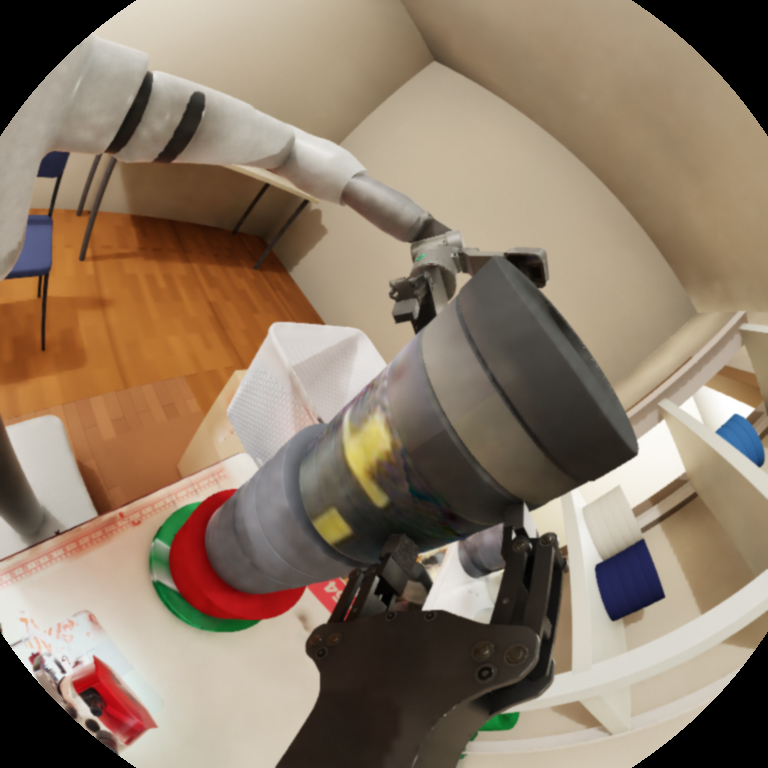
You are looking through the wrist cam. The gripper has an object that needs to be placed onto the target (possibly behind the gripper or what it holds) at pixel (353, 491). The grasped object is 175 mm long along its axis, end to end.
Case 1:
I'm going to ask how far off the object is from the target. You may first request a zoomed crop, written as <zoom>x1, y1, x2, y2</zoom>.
<zoom>130, 260, 550, 680</zoom>
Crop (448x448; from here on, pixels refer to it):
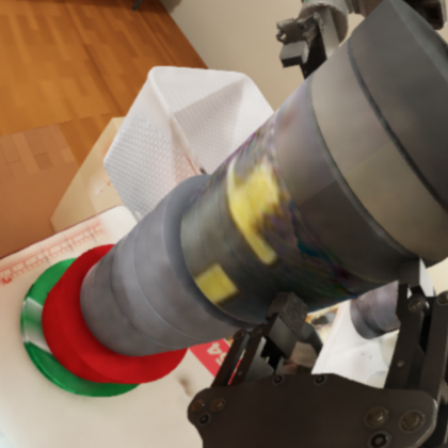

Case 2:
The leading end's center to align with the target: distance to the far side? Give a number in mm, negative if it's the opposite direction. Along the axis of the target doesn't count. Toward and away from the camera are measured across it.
1.7

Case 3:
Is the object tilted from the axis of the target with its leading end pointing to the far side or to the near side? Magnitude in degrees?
10° to the far side

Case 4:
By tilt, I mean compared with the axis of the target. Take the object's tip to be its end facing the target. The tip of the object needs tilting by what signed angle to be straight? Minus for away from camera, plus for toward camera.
+10°

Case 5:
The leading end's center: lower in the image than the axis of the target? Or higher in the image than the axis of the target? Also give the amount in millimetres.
5.6 mm lower

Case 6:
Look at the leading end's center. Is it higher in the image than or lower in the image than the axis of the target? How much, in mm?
5.6 mm lower

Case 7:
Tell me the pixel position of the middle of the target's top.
(238, 246)

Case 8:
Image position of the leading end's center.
(254, 245)

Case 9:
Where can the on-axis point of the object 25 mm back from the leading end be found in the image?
(275, 233)

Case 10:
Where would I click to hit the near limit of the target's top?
(177, 278)

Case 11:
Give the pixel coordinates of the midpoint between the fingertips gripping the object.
(350, 286)

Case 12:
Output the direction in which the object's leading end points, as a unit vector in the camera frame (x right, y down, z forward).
[-0.58, 0.56, 0.59]

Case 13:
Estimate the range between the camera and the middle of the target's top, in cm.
25.5 cm

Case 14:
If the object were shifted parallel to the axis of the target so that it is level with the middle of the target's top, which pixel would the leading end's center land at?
(240, 253)

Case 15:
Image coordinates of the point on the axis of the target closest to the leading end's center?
(251, 238)

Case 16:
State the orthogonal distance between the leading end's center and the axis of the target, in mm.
5.9
